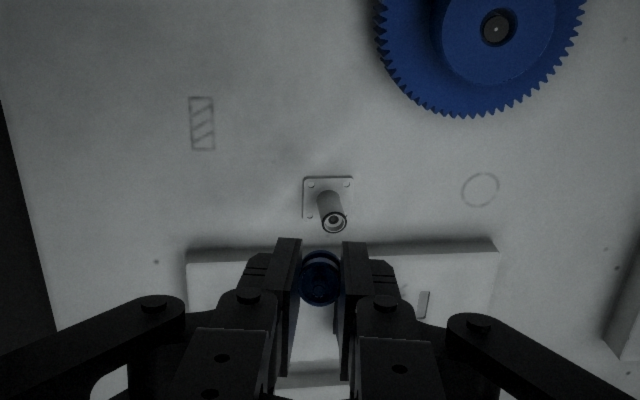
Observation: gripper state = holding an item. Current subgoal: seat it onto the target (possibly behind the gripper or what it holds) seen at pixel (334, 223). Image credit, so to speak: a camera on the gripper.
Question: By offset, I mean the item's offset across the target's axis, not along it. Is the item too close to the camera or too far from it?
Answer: Too far
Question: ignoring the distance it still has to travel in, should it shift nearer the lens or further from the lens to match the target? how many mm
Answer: nearer the lens, 1.9 mm
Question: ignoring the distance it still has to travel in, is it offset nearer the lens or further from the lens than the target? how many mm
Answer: further from the lens, 1.9 mm
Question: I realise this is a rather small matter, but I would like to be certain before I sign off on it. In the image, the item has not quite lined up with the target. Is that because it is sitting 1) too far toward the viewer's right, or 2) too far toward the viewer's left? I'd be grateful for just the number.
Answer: 2
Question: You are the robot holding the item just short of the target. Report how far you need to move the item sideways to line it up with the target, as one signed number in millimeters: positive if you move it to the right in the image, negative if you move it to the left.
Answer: +7.8 mm
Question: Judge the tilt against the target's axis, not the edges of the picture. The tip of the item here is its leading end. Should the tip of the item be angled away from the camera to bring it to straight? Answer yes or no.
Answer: no
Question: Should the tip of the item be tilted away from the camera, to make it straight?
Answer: No
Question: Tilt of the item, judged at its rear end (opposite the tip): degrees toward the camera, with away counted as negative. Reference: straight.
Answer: 25°
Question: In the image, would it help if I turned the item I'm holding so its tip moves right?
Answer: No
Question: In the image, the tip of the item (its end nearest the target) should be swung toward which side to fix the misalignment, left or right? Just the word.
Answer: left
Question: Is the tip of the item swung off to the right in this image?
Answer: Yes.
